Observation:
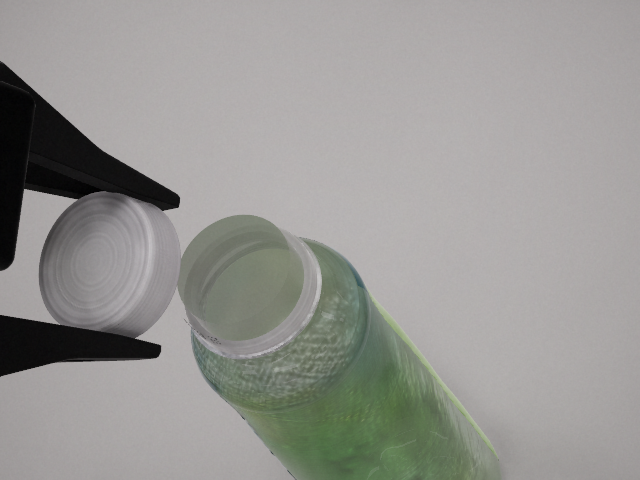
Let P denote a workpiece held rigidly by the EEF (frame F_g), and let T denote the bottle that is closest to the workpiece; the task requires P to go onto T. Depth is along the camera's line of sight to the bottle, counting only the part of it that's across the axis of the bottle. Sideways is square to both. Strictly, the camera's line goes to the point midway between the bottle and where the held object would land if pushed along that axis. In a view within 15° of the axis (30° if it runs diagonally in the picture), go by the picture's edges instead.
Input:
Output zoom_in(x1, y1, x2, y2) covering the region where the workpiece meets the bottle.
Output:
zoom_in(20, 100, 400, 480)
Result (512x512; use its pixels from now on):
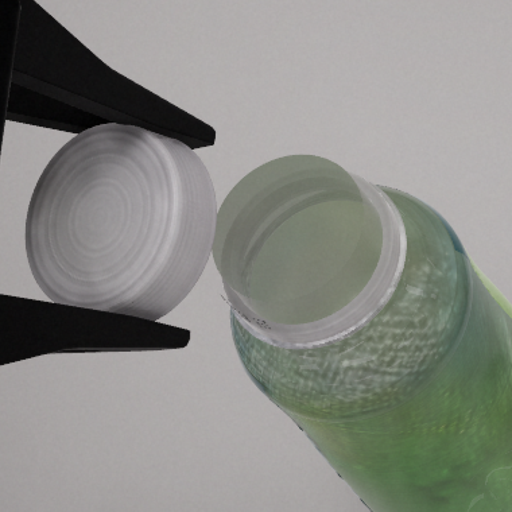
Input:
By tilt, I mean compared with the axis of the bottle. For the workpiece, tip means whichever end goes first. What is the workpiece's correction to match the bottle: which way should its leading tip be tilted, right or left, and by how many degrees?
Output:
Left, 18 degrees
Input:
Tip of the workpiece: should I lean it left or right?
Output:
Left.
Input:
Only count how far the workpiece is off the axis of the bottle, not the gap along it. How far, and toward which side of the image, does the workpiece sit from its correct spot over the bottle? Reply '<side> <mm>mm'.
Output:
left 23.4mm
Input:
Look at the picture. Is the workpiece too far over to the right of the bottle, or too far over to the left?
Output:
left
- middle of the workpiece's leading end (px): (138, 231)
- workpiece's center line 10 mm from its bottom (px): (107, 220)
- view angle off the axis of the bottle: 35°
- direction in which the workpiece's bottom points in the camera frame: [0.56, 0.23, 0.80]
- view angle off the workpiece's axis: 41°
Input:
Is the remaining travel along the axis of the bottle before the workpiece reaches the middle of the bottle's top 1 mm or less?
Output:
no
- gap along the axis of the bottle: 28.7 mm
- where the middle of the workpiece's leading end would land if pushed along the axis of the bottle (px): (194, 290)
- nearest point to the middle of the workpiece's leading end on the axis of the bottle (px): (234, 165)
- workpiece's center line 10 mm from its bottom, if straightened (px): (118, 209)
